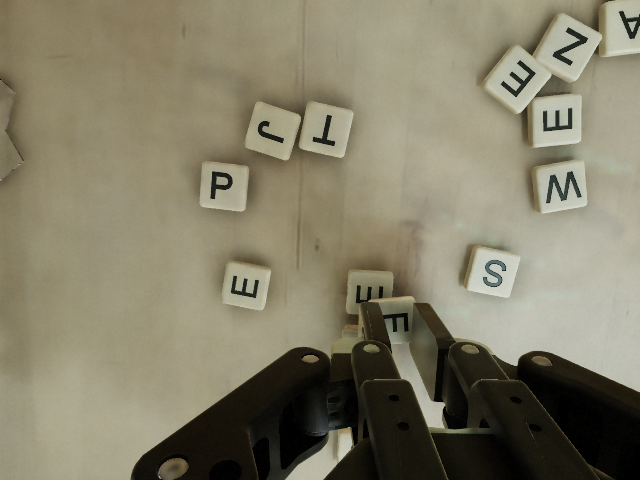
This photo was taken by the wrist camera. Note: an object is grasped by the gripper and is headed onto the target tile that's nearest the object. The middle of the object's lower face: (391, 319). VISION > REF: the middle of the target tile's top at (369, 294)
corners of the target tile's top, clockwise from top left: (348, 271), (394, 273), (390, 317), (346, 314)
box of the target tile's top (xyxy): [346, 271, 394, 317]
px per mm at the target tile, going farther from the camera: 2.3
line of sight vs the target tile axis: 18°
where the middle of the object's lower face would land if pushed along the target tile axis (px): (390, 315)

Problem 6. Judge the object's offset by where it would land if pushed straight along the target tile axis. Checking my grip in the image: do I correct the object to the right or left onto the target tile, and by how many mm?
Left, 5.4 mm

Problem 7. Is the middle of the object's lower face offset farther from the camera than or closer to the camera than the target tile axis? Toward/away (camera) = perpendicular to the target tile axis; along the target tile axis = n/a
farther

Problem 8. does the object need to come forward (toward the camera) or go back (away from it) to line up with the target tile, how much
forward, 11.4 mm

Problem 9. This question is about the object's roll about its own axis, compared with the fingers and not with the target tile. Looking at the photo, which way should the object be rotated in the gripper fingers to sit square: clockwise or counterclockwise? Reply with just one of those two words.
clockwise

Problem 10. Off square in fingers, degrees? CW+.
-7°

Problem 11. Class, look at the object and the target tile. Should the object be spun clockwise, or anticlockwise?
clockwise
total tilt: 3°
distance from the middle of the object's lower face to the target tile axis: 12.6 mm
